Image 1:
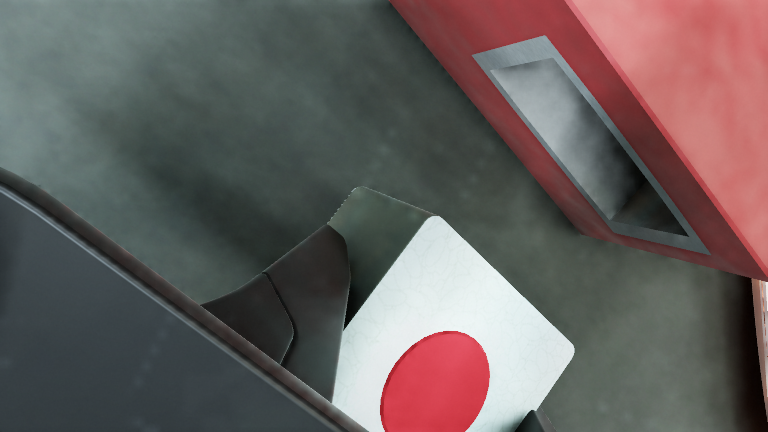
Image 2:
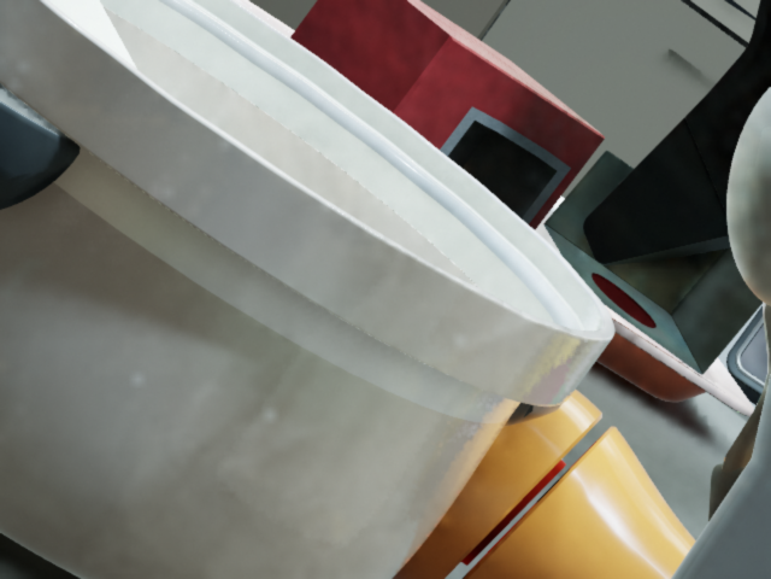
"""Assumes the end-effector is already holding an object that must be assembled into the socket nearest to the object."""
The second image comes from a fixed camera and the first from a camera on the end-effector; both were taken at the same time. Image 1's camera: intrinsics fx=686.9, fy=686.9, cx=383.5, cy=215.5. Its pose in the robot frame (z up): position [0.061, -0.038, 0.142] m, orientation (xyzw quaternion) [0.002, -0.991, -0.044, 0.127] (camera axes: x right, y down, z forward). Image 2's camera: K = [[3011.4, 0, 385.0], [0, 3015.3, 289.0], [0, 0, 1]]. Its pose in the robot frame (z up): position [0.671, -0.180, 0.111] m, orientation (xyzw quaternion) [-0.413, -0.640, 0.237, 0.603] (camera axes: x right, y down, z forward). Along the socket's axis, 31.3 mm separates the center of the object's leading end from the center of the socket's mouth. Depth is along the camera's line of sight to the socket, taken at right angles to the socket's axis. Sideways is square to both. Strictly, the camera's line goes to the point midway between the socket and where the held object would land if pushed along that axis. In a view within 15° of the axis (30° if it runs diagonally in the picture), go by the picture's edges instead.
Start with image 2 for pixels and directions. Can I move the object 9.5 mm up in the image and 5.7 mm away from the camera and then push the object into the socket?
Not yet. That move goes the wrong way. Swing the object's rear end 3.9° down in the image and 6.9° toward the camera, pivoting on its leading end. Roll it 13.9° counterclockwise, as seen from its rear end. Move the object 9.5 mm down in the image and 5.7 mm away from the camera. Then push it straight in.
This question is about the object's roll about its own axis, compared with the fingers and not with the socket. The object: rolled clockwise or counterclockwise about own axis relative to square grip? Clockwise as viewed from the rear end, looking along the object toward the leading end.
clockwise
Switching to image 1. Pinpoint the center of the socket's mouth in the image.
[585, 149]
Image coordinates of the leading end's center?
[469, 265]
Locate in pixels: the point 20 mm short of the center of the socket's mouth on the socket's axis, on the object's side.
[508, 228]
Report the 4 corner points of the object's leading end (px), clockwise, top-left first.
[359, 181], [434, 210], [578, 349], [494, 305]
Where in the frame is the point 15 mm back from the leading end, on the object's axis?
[412, 343]
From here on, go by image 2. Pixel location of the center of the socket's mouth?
[486, 186]
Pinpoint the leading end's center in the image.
[592, 219]
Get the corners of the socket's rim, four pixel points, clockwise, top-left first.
[475, 118], [558, 169], [497, 250], [412, 203]
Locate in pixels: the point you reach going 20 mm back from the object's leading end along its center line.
[659, 267]
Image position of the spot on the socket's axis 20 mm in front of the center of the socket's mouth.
[542, 233]
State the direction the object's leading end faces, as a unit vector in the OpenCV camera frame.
[-0.71, -0.54, 0.46]
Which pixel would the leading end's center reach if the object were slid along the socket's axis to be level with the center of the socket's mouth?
[502, 145]
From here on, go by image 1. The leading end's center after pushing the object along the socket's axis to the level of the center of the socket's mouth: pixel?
[602, 129]
